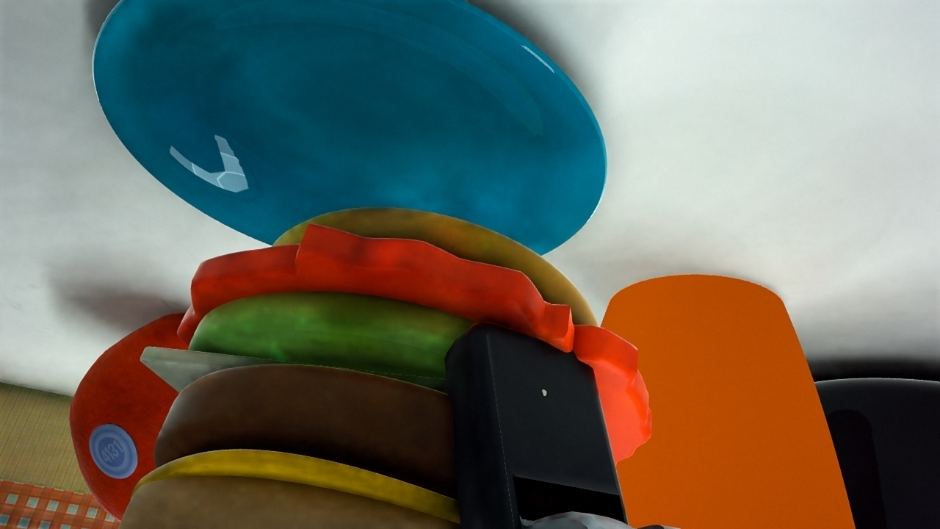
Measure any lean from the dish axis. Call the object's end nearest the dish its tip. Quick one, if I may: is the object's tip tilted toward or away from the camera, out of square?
Away

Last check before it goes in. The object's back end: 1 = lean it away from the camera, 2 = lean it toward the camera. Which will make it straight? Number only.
1

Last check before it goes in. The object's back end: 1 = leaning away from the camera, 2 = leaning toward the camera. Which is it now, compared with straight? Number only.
2

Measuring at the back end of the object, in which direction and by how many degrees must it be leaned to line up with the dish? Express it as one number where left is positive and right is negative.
-6°

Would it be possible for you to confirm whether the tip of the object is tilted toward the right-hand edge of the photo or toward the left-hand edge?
It is tilted toward the right-hand edge.

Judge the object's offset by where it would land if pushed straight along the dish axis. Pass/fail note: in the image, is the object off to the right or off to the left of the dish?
Off to the right

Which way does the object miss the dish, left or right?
right

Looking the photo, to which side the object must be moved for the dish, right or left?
Left
